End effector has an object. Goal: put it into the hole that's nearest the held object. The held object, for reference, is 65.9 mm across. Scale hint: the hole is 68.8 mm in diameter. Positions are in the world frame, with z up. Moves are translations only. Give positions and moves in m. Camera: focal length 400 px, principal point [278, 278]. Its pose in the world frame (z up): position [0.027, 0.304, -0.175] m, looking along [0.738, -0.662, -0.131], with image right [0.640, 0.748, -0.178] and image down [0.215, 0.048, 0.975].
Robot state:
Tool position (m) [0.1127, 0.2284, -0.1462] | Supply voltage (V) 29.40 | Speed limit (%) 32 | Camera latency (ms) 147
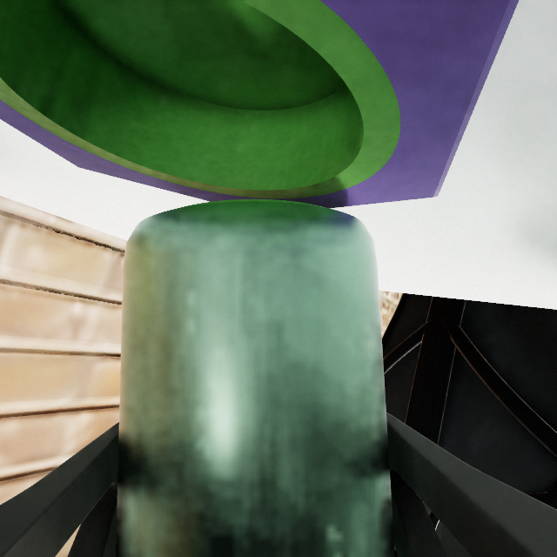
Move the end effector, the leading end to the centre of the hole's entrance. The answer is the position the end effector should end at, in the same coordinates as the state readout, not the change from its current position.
[0.0783, 0.2408, -0.1570]
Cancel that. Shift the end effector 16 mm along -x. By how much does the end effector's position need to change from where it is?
[-0.0160, 0.0000, 0.0000]
